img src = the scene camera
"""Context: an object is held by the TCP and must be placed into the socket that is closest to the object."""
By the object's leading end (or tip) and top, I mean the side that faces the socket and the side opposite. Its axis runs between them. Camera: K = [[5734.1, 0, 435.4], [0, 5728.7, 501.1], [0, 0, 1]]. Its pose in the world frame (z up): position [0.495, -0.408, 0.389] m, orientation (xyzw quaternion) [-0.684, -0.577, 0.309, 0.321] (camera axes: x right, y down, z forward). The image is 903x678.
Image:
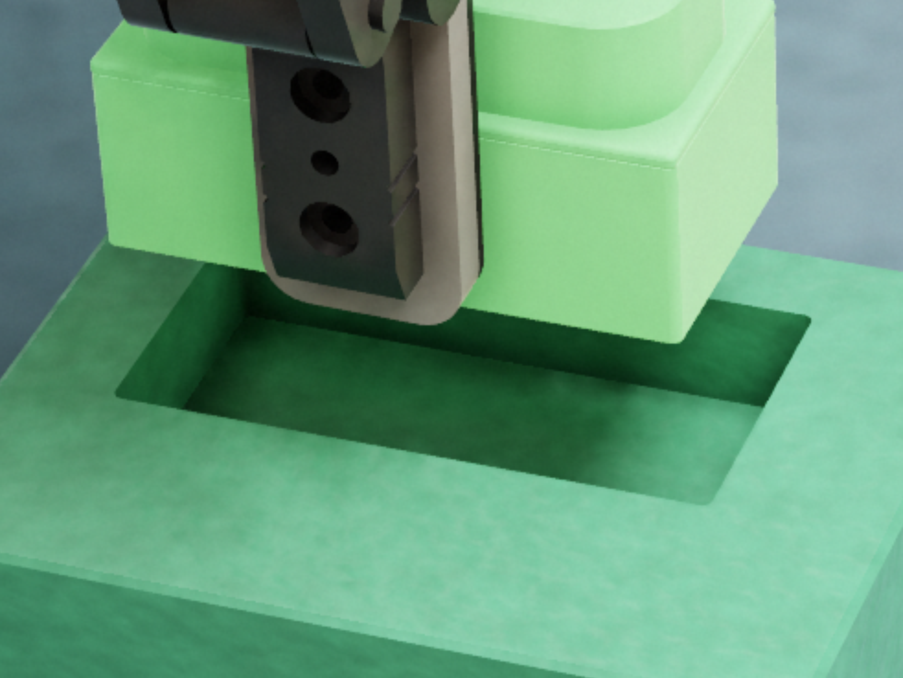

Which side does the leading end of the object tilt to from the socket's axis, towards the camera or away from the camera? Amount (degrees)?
Towards, 1.0°
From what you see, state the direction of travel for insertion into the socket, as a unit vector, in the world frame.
[0.00, 0.00, -1.00]
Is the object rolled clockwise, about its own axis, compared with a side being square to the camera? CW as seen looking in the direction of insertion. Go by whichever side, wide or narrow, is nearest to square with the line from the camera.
Yes
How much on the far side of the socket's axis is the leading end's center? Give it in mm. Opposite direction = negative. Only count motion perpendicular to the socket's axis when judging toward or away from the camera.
3
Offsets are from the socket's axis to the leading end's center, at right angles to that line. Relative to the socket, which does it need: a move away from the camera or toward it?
toward
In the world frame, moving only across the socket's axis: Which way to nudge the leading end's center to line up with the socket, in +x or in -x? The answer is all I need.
+x
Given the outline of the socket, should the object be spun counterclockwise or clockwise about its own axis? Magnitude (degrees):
Counterclockwise, 0.6°
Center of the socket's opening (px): [464, 356]
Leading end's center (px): [444, 212]
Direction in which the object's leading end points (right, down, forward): [0.05, 0.81, 0.59]
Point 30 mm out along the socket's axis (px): [449, 121]
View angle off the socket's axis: 54.4°
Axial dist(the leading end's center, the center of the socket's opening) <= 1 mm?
No
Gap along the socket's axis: 17 mm
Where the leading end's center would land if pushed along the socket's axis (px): [452, 343]
